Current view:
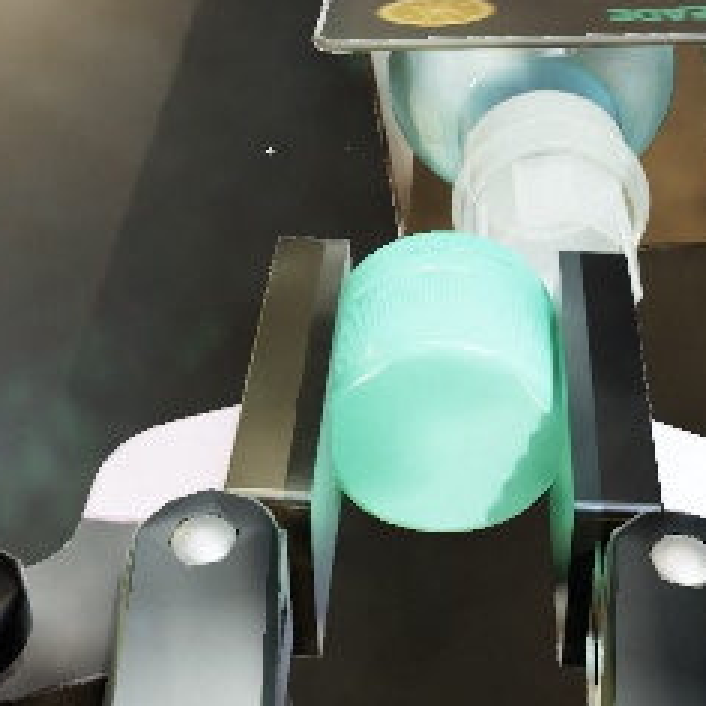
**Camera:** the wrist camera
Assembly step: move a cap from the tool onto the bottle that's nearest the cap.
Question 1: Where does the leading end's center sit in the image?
(445, 325)

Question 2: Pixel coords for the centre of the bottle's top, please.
(561, 281)

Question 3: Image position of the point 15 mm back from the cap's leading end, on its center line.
(443, 414)

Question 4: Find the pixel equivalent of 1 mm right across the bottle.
8.3

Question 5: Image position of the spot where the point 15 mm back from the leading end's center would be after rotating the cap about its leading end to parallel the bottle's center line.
(444, 406)

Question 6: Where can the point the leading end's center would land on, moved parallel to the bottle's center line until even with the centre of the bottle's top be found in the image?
(445, 258)

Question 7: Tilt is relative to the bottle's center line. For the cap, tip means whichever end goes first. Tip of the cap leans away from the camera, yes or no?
No

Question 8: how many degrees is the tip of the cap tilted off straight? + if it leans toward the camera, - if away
+4°

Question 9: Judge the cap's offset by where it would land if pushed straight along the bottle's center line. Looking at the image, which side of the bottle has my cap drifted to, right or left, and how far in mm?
Left, 13.7 mm

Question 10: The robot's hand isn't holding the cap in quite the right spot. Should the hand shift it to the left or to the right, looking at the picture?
It should shift it to the right.

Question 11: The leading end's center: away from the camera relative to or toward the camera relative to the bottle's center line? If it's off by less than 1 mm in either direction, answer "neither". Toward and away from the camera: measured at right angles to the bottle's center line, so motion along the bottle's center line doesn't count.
Toward

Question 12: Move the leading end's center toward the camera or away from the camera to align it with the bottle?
Away
